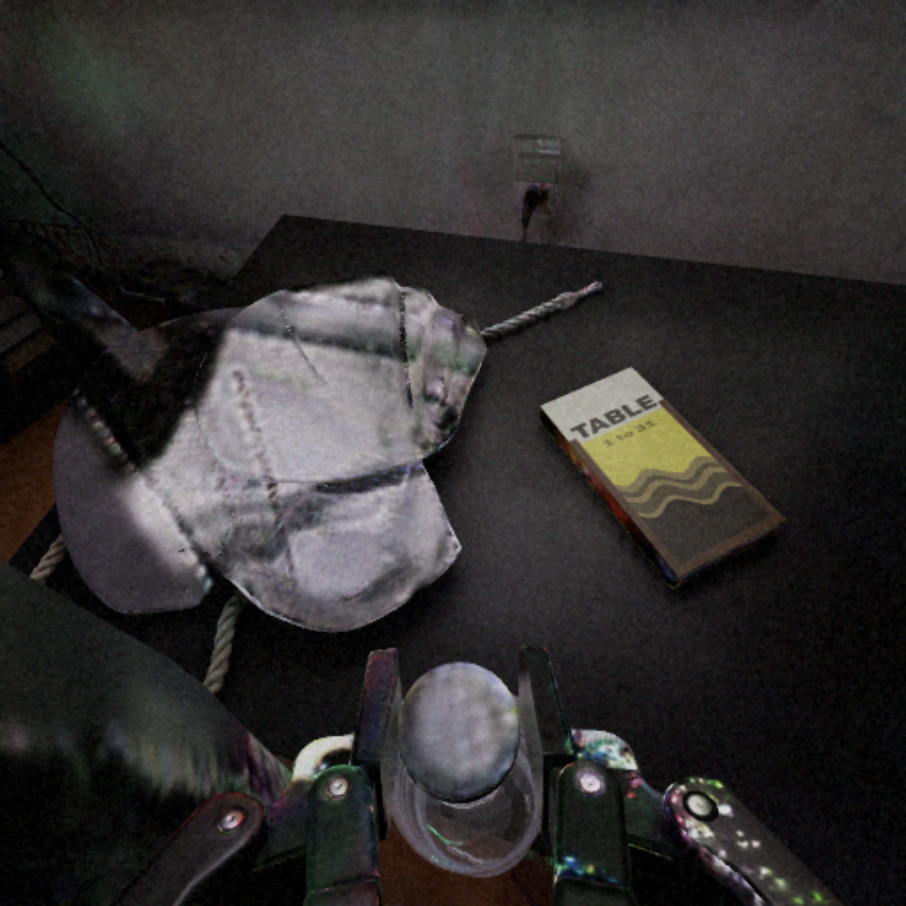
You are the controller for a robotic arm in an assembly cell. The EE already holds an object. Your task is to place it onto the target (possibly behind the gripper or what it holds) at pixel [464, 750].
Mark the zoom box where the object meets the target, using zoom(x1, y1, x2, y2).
zoom(320, 576, 650, 906)
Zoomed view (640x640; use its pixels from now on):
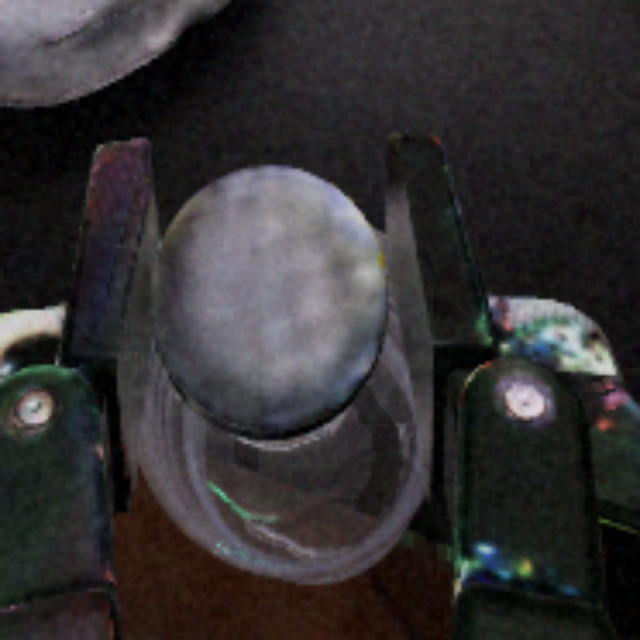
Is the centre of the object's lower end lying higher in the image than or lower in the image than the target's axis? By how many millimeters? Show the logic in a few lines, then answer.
Lower end at (269, 302), target at (280, 338)
Gap along the axis ≈ 40.4 mm
Pushed straight on, it lands at (286, 358)
Its miss has a component of 20.8 px down in the image
Scale that way ≈ 6.71 px/mm
Offset = 20.8 / 6.71 = 3.1 mm
=> Lower, 3.1 mm
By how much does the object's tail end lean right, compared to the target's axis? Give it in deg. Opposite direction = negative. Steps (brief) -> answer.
Lower end at (269, 302)
10 mm back along its center line: (268, 296)
If it were straight, that would be at (263, 284)
The difference has a component of 4.5 px right
At about 7.72 px/mm, that's 4.5 / 7.72 = 0.6 mm
Its tail end leans asin(0.6 / 10) = 3° that way, so its lower end points left
=> 3
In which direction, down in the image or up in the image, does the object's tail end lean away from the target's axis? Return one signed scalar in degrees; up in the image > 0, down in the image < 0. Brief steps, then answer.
Lower end at (269, 302)
10 mm back along its center line: (268, 296)
If it were straight, that would be at (263, 284)
The difference has a component of 11.8 px down in the image
At about 8.36 px/mm, that's 11.8 / 8.36 = 1.4 mm
Its tail end leans asin(1.4 / 10) = 8° that way, so its lower end points up in the image
=> -8
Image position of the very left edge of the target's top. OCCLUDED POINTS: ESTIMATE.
(169, 340)
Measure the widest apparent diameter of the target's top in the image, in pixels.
246 px
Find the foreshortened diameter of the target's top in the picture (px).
218 px
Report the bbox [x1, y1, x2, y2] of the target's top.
[171, 222, 391, 468]
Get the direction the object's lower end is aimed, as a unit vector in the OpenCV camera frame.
[0.02, 0.49, 0.87]
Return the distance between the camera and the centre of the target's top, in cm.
21.1 cm
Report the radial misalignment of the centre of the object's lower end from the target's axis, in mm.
3.2 mm
